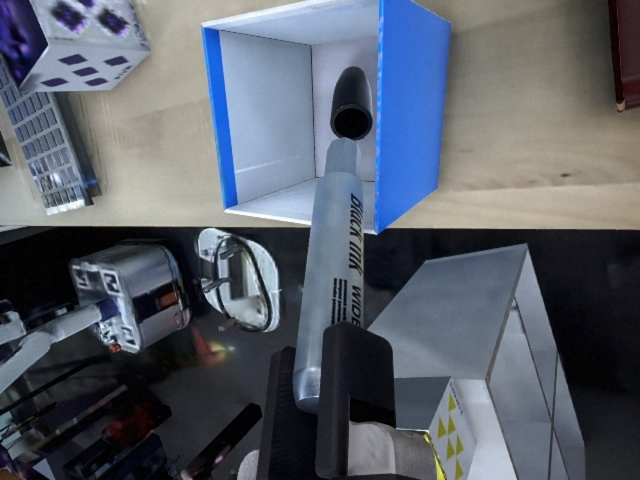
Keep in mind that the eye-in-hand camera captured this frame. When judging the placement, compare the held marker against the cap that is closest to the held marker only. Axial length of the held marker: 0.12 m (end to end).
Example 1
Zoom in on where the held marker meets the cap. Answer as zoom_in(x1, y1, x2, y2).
zoom_in(280, 100, 470, 290)
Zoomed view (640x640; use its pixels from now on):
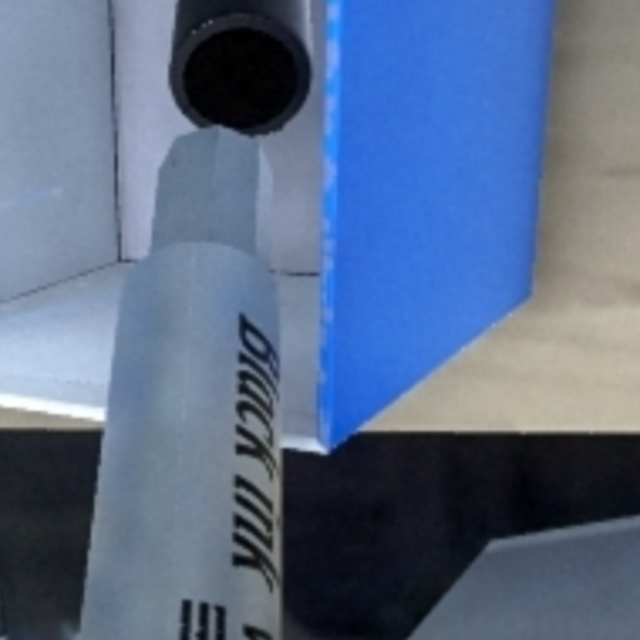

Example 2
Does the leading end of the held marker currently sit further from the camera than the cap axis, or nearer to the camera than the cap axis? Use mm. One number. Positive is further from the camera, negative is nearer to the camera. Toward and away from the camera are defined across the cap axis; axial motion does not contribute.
0.6
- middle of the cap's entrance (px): (240, 80)
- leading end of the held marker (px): (215, 172)
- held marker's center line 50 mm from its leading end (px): (200, 429)
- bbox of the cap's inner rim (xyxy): [182, 27, 297, 128]
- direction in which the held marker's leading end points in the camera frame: [0.08, -0.76, 0.64]
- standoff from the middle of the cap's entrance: 22.7 mm
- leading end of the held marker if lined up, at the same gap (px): (236, 169)
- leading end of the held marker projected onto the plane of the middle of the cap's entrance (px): (220, 83)
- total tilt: 0°
